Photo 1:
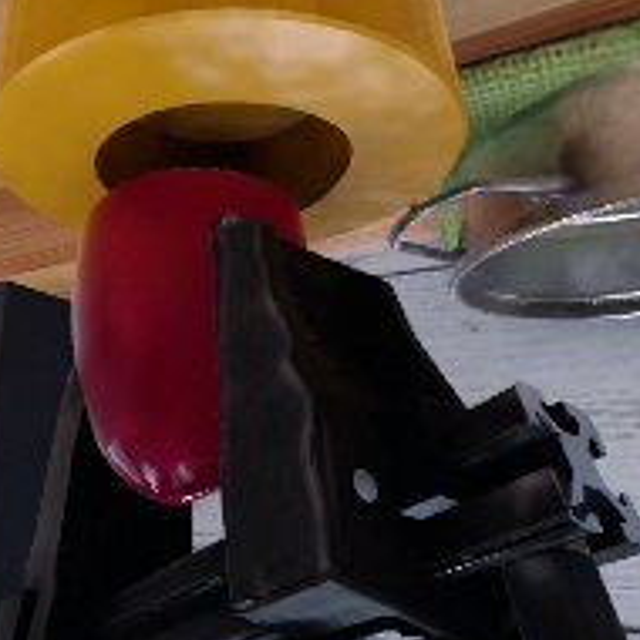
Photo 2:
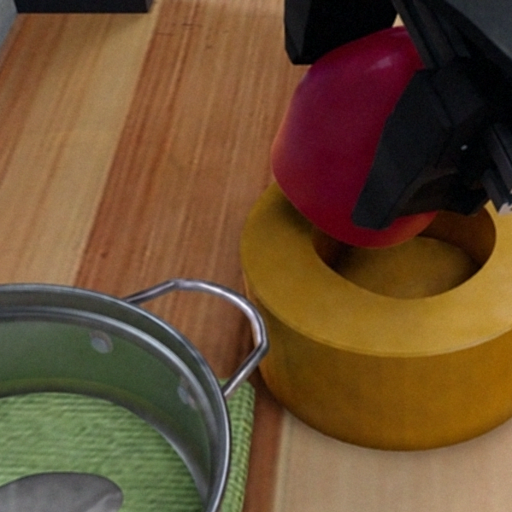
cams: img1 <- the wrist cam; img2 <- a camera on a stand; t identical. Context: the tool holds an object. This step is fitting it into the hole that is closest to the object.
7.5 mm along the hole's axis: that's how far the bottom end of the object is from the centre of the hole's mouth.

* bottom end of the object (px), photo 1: (195, 249)
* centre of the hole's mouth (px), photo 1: (225, 174)
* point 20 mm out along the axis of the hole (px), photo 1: (229, 289)
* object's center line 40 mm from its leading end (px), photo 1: (200, 469)
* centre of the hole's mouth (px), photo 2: (403, 234)
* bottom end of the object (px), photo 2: (357, 175)
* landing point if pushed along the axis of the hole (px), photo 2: (359, 199)
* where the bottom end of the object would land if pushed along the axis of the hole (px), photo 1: (195, 213)
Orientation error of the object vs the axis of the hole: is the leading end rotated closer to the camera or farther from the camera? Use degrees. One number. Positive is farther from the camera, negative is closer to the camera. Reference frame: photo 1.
+20
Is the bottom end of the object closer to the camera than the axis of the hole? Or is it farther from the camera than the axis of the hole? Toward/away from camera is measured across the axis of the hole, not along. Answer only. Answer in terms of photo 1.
farther
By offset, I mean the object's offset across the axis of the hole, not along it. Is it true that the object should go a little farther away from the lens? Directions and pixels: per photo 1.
No
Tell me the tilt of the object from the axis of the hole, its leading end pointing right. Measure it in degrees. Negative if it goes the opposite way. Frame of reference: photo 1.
-1
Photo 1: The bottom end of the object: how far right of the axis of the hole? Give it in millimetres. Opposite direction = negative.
-5.5
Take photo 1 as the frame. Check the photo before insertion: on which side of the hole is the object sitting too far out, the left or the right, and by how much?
The left, 5.5 mm
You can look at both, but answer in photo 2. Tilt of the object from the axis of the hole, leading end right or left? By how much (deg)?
left, 16°
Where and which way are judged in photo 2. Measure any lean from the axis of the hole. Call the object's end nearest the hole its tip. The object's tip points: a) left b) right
a
